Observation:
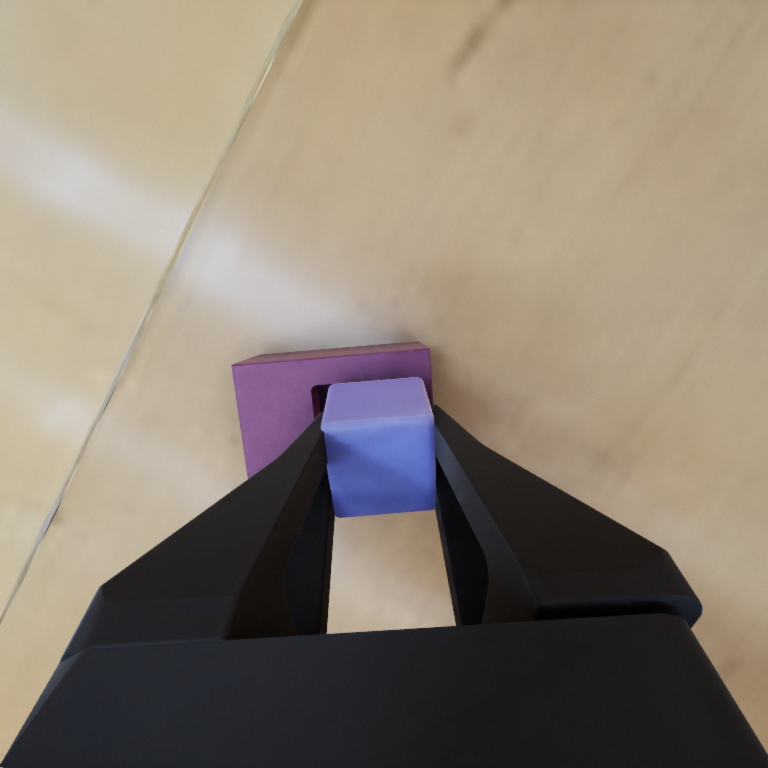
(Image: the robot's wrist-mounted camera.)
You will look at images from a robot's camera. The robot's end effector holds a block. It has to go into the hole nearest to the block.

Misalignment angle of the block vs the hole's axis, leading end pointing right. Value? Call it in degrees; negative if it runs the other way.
-0.7
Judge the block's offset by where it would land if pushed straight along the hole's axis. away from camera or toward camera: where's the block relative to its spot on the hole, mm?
toward camera, 5 mm
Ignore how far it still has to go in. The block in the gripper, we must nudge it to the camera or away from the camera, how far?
Away from the camera, 5 mm.
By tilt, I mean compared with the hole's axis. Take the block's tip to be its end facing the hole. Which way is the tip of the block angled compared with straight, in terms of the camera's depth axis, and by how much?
Toward the camera, 14.7°
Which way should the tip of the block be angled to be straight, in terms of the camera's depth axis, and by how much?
Away from the camera, 14.7°
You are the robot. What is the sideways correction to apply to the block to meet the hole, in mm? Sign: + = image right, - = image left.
-5 mm
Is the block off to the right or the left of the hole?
It's off to the right.
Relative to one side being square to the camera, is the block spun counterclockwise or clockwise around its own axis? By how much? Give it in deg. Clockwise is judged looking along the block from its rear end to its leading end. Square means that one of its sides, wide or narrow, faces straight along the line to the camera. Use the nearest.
2.1 deg counterclockwise
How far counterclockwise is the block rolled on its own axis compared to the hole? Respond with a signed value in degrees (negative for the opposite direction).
0.1
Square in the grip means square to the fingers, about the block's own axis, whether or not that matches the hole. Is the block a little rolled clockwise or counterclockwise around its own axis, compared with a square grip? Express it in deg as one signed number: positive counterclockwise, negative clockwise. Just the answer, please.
1.5
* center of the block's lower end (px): (379, 422)
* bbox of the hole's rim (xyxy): [310, 377, 414, 482]
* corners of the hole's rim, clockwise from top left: (310, 385), (407, 377), (414, 474), (321, 482)
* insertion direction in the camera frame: [-0.03, -0.17, 0.99]
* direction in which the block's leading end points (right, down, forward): [-0.03, -0.41, 0.91]
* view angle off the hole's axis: 16.1 deg
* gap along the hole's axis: 6 mm
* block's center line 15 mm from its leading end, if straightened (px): (380, 435)
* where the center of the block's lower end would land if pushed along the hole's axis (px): (379, 417)
